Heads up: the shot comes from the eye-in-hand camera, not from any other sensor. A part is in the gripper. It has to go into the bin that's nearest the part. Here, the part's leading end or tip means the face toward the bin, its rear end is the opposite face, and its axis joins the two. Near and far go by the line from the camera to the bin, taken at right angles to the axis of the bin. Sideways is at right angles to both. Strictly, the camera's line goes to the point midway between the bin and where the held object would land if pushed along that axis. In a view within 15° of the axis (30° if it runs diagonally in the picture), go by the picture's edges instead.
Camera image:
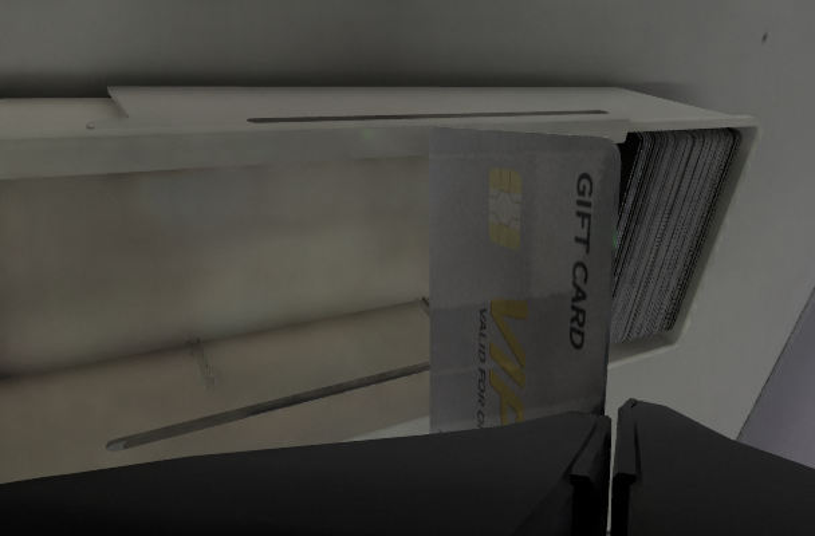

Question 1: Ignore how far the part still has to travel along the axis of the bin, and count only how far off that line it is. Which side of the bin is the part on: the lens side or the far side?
the lens side

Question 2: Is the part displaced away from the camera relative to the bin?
No

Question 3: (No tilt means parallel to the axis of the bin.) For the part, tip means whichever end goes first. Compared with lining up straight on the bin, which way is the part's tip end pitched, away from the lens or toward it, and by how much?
Away from the lens, 15.9°

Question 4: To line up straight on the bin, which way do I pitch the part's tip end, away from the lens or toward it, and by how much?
Toward the lens, 15.9°

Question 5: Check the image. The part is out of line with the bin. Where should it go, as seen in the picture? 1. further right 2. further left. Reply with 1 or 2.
1

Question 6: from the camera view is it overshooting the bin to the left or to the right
to the left

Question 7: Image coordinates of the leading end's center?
(430, 332)

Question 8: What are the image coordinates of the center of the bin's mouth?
(419, 301)

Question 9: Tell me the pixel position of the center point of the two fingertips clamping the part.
(594, 457)

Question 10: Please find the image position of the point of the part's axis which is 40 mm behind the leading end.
(541, 409)

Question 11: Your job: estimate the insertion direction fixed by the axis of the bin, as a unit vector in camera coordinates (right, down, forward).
[-0.51, -0.46, 0.73]

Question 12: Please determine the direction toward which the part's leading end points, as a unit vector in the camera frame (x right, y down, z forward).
[-0.43, -0.22, 0.87]

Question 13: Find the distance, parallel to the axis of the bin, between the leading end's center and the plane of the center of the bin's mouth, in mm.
35.1 mm

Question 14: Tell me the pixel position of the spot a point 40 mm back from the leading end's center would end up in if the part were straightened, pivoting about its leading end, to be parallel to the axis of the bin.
(552, 460)

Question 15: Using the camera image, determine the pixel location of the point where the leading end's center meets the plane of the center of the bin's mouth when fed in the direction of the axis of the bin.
(359, 257)

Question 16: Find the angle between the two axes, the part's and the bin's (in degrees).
17.1°
